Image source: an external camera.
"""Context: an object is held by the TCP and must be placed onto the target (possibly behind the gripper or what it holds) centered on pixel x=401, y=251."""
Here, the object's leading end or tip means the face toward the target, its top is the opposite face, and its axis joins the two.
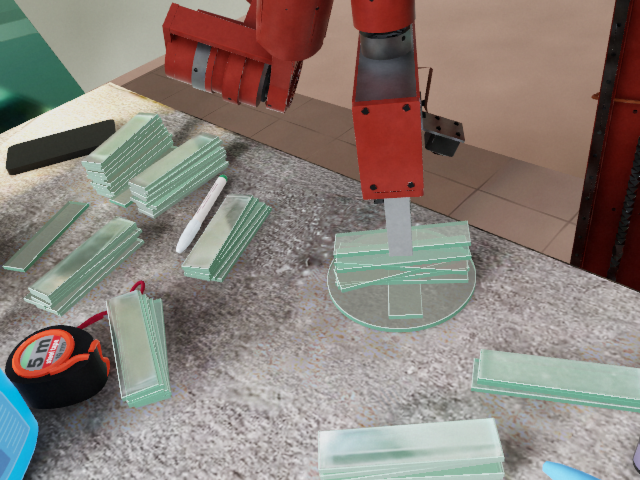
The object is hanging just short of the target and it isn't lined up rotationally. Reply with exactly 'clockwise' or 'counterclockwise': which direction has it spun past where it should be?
clockwise
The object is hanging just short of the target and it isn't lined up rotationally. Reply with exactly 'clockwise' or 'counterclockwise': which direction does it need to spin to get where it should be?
counterclockwise
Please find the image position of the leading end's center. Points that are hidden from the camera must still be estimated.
[401, 241]
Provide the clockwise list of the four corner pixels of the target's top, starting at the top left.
[335, 248], [465, 234], [471, 255], [336, 270]
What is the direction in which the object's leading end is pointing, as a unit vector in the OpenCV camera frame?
[0.20, 0.76, 0.62]
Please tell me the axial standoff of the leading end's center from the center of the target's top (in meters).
0.0130
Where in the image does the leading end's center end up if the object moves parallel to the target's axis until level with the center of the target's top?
[401, 252]
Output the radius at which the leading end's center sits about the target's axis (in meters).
0.0001
